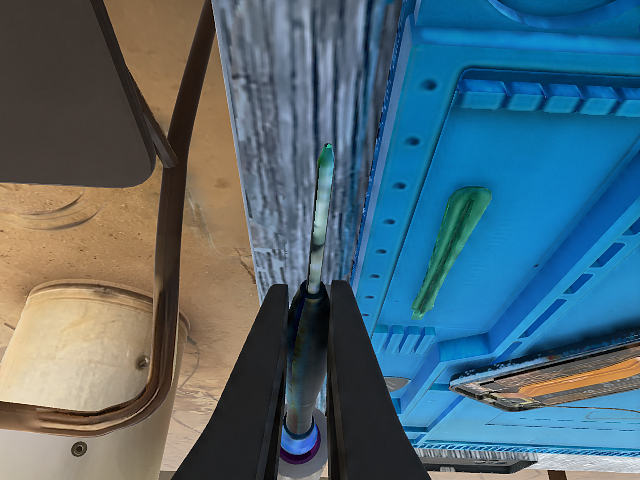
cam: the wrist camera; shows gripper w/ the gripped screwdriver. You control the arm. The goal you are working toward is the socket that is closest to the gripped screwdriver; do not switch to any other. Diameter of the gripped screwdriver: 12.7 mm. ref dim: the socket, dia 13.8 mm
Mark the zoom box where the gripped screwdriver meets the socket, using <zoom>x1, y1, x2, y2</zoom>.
<zoom>250, 360, 360, 470</zoom>
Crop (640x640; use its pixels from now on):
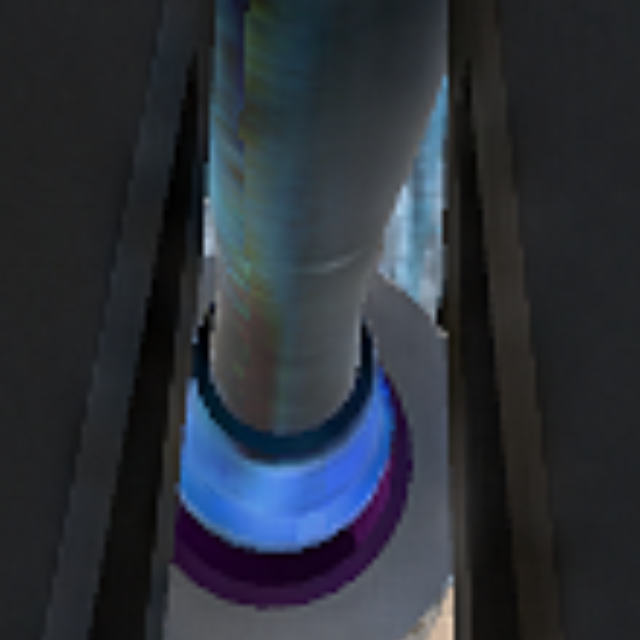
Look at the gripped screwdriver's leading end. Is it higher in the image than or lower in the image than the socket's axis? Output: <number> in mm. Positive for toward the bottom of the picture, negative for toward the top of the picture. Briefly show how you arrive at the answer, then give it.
Leading end at (276, 434), socket at (274, 456)
Gap along the axis ≈ 7.6 mm
Pushed straight in, it lands at (272, 462)
Its miss has a component of 5.5 px toward the bottom of the picture
Scale that way ≈ 18.33 px/mm
Offset = 5.5 / 18.33 = 0.3 mm
So: +0.3
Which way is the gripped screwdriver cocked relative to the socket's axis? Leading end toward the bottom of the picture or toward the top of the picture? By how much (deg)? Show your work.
Leading end at (276, 434)
50 mm back along its center line: (317, 51)
If it were straight, that would be at (304, 172)
The difference has a component of 123.1 px toward the top of the picture
At about 24.14 px/mm, that's 123.1 / 24.14 = 5.1 mm
Its tail end leans asin(5.1 / 50) = 6° that way, so its leading end points toward the bottom of the picture
So: down, 6 degrees
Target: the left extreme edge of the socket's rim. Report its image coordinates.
(154, 455)
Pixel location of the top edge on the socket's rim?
(277, 332)
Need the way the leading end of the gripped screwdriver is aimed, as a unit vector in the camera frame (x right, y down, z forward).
[-0.07, 0.64, 0.77]
